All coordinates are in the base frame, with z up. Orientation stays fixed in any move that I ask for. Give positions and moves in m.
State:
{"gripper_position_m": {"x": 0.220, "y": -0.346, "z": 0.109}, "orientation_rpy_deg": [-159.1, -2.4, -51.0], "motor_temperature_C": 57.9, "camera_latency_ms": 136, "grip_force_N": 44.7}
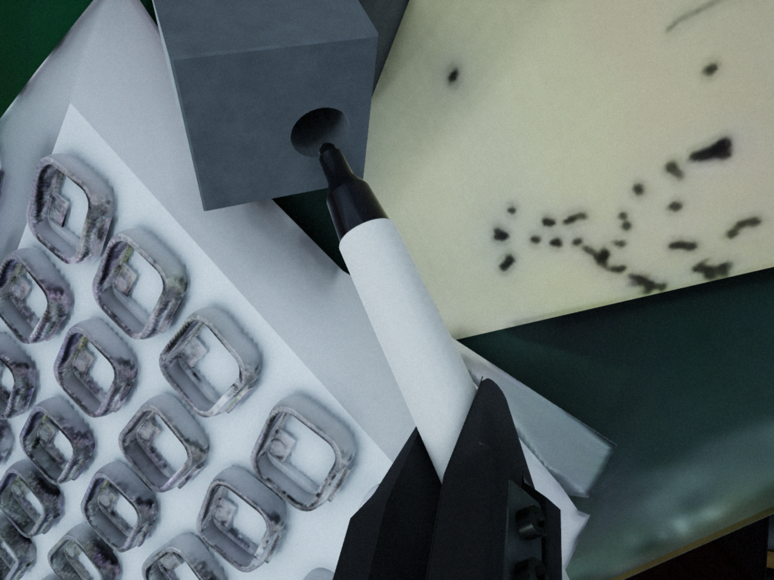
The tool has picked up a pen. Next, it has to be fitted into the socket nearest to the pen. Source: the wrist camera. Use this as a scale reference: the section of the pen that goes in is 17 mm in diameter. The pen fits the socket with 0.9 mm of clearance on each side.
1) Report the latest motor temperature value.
57.9 C
